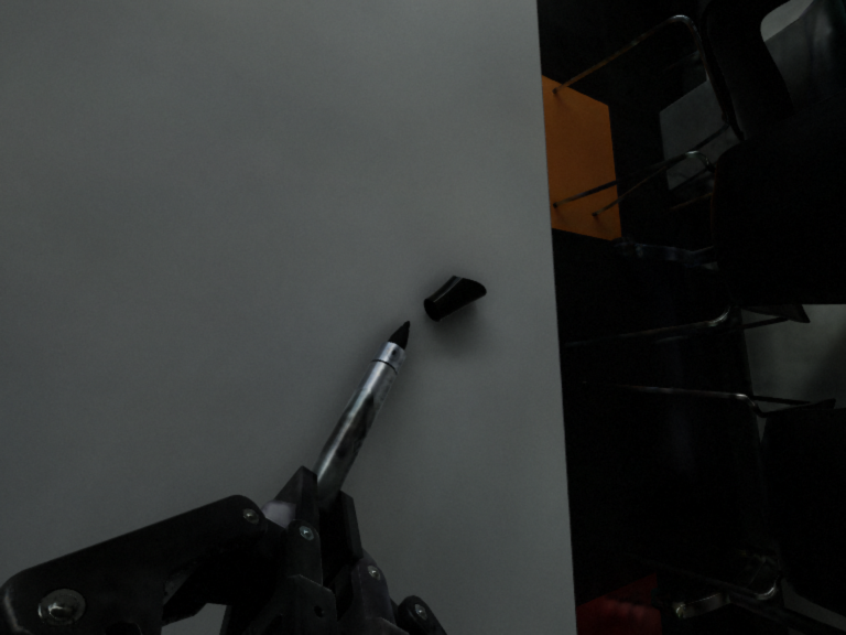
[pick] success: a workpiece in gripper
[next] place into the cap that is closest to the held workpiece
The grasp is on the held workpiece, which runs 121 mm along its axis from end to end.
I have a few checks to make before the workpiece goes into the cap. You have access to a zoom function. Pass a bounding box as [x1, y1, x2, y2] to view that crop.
[330, 270, 450, 390]
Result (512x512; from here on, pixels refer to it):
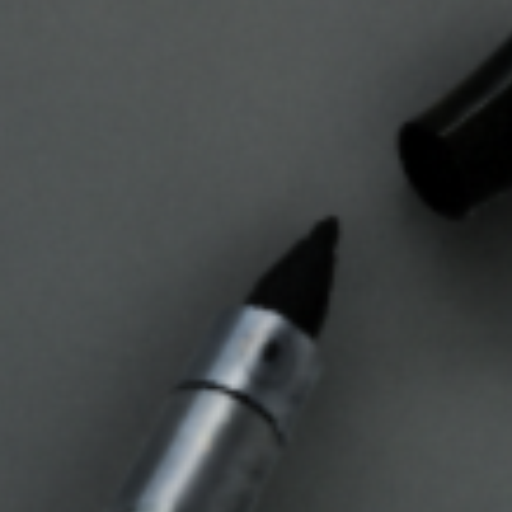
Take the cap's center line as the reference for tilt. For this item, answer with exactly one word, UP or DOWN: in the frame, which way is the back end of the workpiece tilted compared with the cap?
DOWN
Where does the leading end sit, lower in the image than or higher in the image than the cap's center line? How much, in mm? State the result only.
Higher, 1.5 mm
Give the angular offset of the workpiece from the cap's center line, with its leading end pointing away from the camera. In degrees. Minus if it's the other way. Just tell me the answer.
17.4
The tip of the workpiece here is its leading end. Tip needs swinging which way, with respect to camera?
Toward the camera.
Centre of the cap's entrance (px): [433, 170]
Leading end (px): [334, 218]
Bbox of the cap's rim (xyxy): [401, 127, 465, 213]
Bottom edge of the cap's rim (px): [458, 212]
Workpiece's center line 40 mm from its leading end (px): [213, 447]
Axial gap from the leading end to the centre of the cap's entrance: 16.6 mm
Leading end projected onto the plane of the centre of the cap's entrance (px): [425, 163]
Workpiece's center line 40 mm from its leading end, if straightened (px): [87, 367]
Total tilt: 29.4 deg
